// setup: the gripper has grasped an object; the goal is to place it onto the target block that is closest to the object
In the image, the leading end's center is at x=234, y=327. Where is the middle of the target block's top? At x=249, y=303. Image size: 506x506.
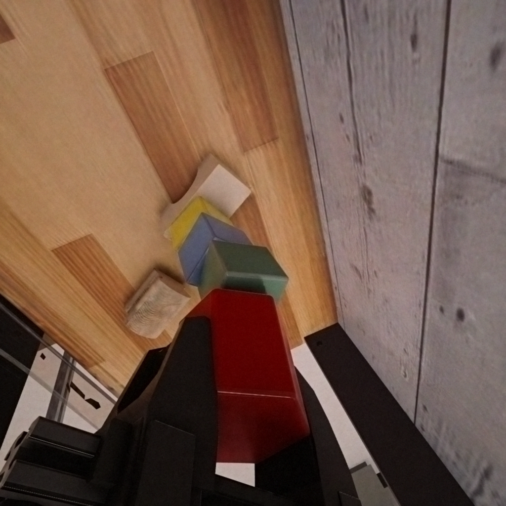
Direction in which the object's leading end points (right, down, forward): [-0.07, -0.54, 0.84]
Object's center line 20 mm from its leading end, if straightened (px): x=248, y=369
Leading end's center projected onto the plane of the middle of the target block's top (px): x=228, y=309
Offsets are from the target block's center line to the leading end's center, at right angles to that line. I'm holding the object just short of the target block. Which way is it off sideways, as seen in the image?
Left.
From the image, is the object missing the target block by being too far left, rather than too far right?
Yes
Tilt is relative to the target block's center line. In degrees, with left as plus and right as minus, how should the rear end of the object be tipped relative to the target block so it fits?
-12°
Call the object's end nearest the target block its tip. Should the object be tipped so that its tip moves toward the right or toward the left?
Its tip should move toward the left.
